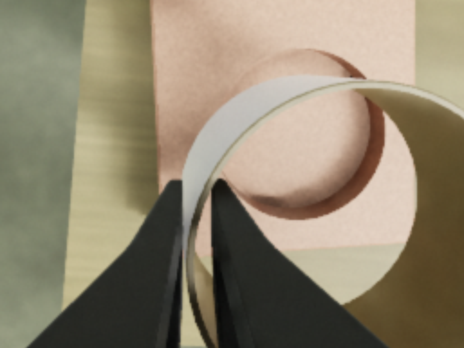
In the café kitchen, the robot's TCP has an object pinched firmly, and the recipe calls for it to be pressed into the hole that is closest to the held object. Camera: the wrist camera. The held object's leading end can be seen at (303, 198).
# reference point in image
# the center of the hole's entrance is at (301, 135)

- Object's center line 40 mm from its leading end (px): (351, 245)
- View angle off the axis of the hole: 19 deg
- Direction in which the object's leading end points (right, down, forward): [-0.08, -0.06, 1.00]
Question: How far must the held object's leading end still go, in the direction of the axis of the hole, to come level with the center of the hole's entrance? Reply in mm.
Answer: Unclear from this far: probably 49 to 73 mm. A closer look would settle it.
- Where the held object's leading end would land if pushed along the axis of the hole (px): (261, 152)
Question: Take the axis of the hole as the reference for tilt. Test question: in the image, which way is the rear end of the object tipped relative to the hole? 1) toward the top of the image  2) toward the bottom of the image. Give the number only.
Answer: 1
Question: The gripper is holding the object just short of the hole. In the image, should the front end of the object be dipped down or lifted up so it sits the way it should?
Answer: up
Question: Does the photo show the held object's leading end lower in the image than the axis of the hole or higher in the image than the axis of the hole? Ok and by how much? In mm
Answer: Lower, 7.7 mm
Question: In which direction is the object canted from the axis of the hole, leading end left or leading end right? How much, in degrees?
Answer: 0 deg
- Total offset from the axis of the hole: 20.0 mm
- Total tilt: 2 deg
